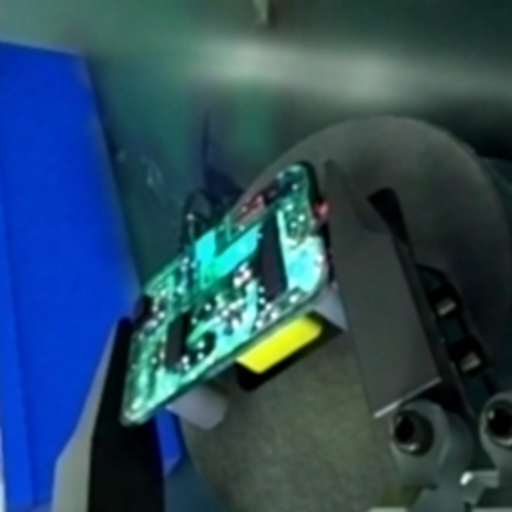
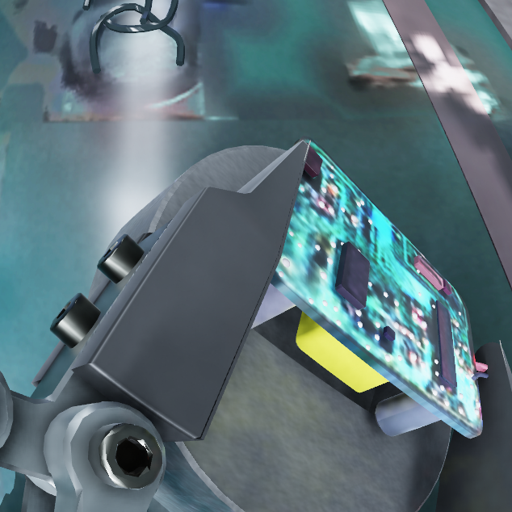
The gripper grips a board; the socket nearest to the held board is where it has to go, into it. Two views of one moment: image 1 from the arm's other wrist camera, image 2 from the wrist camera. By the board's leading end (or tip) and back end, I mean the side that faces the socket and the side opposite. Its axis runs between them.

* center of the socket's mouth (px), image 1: (312, 291)
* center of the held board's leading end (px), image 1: (280, 331)
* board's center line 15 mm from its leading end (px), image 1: (235, 301)
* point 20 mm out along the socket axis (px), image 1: (256, 258)
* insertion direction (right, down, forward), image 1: [0.71, 0.52, 0.47]
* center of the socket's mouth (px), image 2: (338, 331)
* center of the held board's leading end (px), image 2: (321, 336)
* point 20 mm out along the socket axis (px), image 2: (405, 304)
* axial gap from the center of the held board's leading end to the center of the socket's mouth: 5 mm
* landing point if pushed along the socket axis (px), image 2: (305, 342)
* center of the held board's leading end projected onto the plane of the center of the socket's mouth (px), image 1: (294, 339)
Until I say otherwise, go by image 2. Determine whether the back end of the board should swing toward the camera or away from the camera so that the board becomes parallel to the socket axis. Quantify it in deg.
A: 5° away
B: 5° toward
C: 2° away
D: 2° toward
B
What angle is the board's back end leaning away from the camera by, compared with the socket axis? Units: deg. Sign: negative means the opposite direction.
5
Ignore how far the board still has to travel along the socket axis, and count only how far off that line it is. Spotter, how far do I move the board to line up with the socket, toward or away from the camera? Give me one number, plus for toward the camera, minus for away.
-12 mm
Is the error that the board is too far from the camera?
No
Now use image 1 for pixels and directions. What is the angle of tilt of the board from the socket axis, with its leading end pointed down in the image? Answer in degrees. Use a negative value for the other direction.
5
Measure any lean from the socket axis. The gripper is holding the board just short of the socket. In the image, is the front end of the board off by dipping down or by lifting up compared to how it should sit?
down
